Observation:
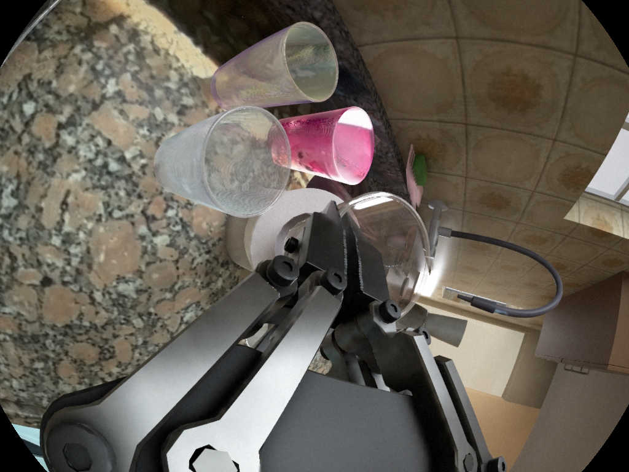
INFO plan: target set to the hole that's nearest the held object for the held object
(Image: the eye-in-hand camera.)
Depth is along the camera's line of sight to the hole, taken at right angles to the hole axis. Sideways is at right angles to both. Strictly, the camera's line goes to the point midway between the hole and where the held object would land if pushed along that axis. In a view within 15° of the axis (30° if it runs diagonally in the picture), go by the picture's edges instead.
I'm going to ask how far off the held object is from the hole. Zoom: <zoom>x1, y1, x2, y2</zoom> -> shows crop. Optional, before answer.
<zoom>250, 150, 460, 360</zoom>
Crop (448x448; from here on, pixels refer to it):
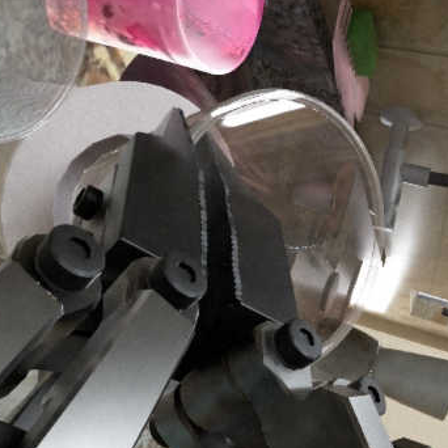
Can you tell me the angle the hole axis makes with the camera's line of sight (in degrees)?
22°
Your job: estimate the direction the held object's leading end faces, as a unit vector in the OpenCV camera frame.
[-0.38, 0.00, 0.93]
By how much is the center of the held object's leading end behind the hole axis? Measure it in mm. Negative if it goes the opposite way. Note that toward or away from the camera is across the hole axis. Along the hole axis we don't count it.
+0.4
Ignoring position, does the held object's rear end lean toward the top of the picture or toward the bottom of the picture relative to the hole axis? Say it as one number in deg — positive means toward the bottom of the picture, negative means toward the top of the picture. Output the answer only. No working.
-7
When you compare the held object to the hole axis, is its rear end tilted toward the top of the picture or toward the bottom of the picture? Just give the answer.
up
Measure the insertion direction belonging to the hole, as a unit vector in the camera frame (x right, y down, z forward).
[-0.34, -0.12, 0.93]
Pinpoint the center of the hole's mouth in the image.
(128, 210)
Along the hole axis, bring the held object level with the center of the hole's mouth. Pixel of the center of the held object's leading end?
(128, 212)
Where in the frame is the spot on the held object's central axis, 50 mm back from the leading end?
(196, 224)
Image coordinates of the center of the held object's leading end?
(132, 214)
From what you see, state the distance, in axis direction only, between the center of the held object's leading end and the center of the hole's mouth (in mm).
4.4 mm
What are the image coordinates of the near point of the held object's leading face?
(74, 184)
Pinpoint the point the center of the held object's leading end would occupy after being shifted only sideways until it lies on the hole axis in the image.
(132, 212)
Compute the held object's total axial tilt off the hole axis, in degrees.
7°
